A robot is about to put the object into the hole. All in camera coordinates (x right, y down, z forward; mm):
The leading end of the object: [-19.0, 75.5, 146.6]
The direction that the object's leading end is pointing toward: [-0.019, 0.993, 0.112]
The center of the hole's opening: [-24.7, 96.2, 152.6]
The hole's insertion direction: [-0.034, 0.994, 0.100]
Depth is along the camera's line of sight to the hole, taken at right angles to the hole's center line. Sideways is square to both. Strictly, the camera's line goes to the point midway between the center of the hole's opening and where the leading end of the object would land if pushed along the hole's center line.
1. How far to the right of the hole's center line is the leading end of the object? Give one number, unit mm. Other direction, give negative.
4.4
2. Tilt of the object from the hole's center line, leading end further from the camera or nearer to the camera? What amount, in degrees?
Further, 0.6 degrees
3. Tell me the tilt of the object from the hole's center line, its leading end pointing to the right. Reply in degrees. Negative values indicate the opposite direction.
1.0
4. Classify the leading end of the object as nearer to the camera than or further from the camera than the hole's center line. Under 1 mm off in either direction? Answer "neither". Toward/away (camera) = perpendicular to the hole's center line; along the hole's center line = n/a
Nearer
